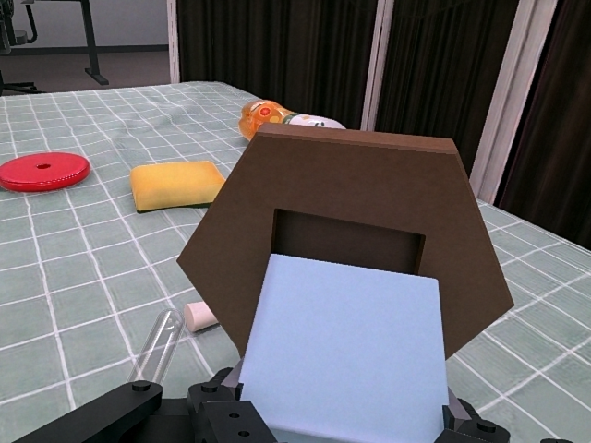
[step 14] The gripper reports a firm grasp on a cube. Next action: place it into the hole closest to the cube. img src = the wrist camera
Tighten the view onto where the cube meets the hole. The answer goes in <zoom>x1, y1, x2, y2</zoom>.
<zoom>180, 103, 520, 443</zoom>
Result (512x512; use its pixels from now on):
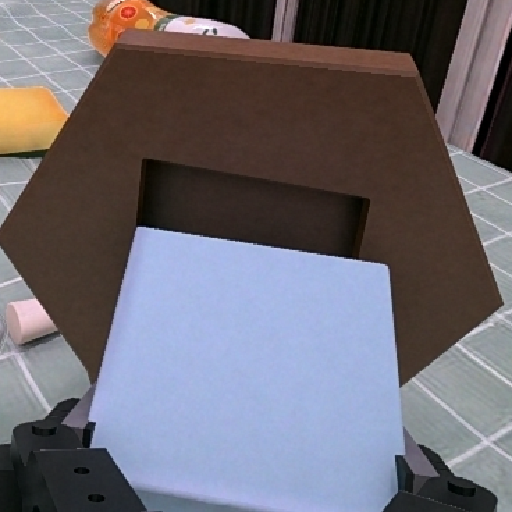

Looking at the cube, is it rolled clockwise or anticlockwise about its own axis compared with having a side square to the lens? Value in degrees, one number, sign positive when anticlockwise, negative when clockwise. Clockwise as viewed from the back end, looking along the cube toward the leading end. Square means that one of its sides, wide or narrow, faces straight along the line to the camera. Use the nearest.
0

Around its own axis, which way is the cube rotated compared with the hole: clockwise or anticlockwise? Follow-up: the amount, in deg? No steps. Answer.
1 degree anticlockwise

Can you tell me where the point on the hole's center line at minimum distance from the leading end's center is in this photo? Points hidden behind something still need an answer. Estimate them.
(234, 303)

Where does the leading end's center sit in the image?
(247, 317)

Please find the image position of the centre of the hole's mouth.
(238, 270)

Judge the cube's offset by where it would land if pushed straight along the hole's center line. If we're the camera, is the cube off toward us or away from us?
away from us

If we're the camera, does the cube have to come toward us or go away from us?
toward us

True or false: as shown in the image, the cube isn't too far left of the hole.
True

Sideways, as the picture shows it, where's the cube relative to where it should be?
Too far right

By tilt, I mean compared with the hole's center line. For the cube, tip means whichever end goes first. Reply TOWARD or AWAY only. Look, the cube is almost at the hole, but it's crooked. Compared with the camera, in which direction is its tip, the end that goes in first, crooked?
TOWARD

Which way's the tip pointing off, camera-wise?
Toward the camera.

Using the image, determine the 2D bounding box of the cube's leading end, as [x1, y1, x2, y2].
[123, 222, 393, 394]

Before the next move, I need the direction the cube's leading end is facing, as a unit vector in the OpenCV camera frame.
[0.16, -0.68, 0.72]

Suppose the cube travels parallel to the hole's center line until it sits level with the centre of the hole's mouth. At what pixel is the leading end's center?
(250, 283)

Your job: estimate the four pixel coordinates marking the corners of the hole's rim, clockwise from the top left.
(129, 157), (374, 185), (333, 371), (126, 341)

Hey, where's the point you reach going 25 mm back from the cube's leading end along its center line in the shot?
(239, 392)

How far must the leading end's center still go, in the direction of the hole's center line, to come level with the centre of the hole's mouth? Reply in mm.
16.7 mm
